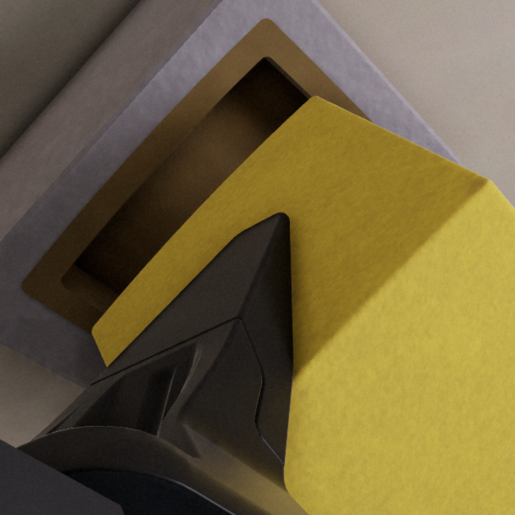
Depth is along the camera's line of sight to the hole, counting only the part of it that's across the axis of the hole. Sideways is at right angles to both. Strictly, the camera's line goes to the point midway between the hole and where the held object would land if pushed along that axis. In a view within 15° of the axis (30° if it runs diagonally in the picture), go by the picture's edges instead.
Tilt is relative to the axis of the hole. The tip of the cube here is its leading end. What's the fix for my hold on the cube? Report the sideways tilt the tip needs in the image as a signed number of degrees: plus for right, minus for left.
5°
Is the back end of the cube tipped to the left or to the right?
right
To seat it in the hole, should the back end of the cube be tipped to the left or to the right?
left
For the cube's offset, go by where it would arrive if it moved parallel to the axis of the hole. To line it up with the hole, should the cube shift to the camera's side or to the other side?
the camera's side
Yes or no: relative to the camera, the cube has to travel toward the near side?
Yes
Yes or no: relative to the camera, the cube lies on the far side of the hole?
Yes
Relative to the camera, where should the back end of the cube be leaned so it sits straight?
Away from the camera
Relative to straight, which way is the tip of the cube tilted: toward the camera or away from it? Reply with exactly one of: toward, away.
away
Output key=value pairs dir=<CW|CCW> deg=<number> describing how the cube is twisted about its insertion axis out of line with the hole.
dir=CW deg=3
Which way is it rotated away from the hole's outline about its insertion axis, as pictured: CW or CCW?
CW
